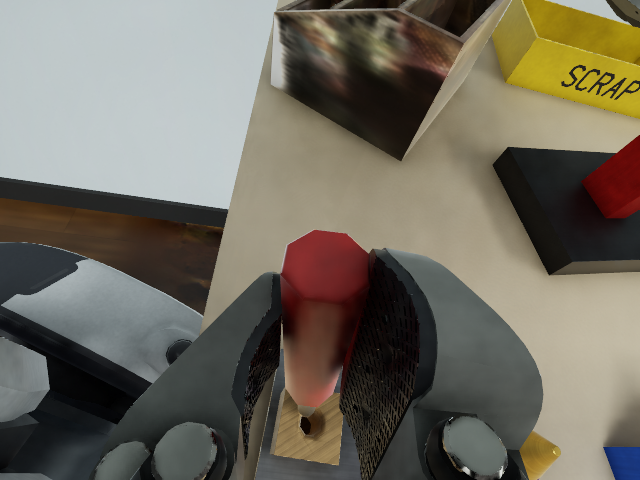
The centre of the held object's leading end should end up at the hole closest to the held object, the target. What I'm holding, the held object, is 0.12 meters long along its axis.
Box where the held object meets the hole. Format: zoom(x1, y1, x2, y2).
zoom(240, 350, 340, 450)
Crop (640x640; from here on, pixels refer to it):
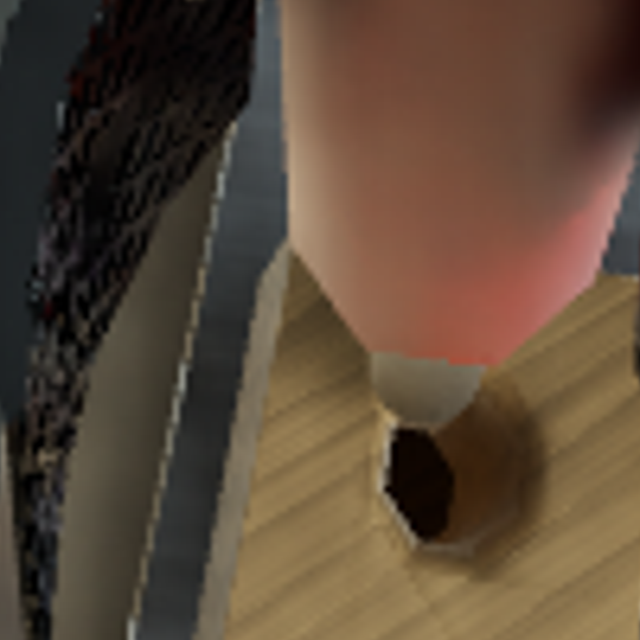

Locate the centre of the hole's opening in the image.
(458, 466)

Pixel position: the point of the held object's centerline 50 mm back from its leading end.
(456, 148)

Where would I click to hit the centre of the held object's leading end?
(425, 364)

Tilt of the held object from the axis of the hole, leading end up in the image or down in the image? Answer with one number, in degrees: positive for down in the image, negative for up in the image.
+7

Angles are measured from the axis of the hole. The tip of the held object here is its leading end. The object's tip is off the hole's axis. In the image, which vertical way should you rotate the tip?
Up

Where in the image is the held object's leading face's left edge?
(368, 365)

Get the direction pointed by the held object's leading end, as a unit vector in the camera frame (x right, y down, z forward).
[-0.07, 0.63, 0.77]

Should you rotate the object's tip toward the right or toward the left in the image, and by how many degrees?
Toward the left, 7°

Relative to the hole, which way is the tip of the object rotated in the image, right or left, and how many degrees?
Right, 7 degrees

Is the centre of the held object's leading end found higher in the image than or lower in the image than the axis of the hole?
Higher

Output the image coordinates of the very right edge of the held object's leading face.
(482, 364)

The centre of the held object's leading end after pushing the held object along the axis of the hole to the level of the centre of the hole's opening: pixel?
(421, 367)

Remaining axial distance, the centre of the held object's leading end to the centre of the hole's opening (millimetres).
Hard to tell when looking along the axis: probably 0 to 5 mm. A look from the side would help.
